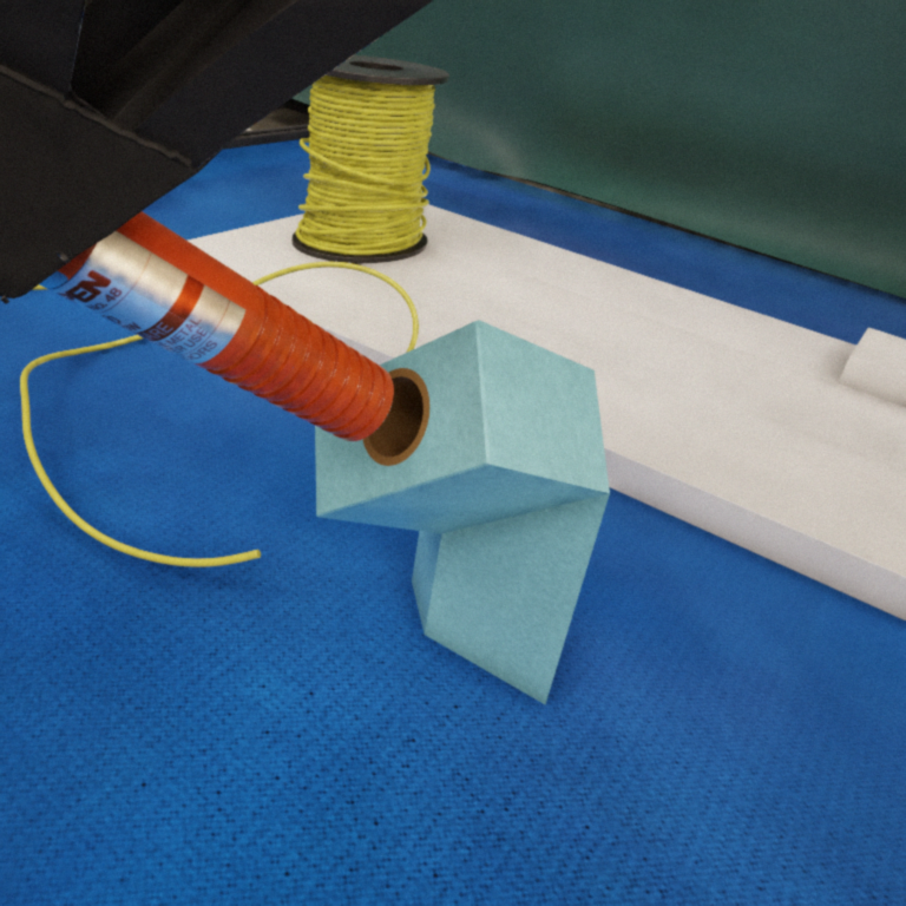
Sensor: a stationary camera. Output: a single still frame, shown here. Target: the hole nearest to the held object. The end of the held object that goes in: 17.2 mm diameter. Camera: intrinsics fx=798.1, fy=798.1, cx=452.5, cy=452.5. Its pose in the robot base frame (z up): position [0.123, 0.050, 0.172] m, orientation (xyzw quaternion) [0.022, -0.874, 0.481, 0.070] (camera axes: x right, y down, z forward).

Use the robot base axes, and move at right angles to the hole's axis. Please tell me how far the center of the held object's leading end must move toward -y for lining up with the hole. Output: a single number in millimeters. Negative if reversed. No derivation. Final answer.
1.3
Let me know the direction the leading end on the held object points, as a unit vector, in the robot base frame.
[-0.67, -0.44, -0.59]
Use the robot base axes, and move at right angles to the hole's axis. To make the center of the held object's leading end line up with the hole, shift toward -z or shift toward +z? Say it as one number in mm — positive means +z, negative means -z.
-1.4
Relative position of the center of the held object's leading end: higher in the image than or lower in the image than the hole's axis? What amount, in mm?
0.8 mm higher
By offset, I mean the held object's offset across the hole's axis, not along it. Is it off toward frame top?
Yes
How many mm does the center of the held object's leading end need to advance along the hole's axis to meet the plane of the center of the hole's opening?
10.8 mm
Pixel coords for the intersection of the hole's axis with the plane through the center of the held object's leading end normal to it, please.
(356, 406)
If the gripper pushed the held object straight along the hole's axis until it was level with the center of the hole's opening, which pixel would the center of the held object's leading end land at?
(402, 415)
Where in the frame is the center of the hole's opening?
(394, 416)
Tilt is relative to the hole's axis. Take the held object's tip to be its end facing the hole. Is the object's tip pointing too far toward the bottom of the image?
Yes
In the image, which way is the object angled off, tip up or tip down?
Tip down
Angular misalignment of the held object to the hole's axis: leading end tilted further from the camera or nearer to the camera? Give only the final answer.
Further
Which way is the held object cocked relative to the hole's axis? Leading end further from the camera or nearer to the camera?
Further
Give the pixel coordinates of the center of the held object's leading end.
(364, 404)
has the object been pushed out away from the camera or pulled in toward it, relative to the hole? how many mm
pulled in toward the camera, 2.4 mm
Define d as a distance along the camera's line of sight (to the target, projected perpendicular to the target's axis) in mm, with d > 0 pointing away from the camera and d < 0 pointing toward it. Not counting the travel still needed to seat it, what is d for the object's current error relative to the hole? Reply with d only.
-2.4
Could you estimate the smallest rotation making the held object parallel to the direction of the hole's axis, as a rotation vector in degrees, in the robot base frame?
[-6, 10, 0]
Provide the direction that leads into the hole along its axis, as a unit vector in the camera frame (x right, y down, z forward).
[0.68, 0.17, 0.72]
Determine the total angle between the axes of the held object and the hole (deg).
12
